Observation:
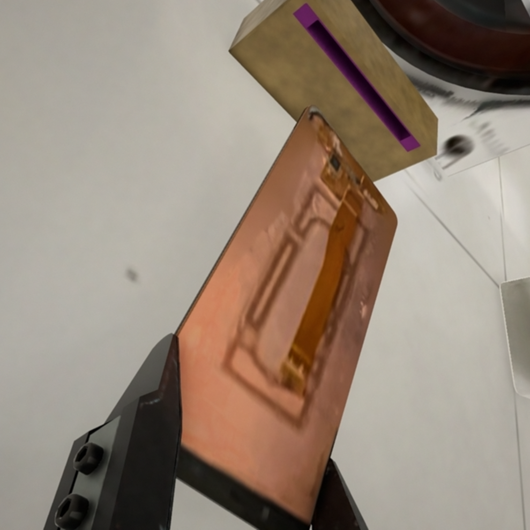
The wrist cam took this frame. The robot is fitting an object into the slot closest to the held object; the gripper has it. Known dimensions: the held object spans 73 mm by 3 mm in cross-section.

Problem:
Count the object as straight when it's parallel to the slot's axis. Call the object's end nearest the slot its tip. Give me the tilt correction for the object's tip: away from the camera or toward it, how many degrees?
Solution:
Toward the camera, 5°
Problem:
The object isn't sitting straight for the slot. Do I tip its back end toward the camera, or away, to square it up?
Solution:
Away
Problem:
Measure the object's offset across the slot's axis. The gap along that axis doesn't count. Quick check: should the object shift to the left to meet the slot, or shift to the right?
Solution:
It should shift to the left.
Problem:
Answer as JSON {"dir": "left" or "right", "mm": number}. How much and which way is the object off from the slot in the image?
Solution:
{"dir": "right", "mm": 4}
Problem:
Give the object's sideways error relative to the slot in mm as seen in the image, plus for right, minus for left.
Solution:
+4 mm
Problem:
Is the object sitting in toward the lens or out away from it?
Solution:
out
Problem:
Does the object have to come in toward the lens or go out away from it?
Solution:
in
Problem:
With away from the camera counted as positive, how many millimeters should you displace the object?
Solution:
-15 mm
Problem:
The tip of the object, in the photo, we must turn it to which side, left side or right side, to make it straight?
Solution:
left
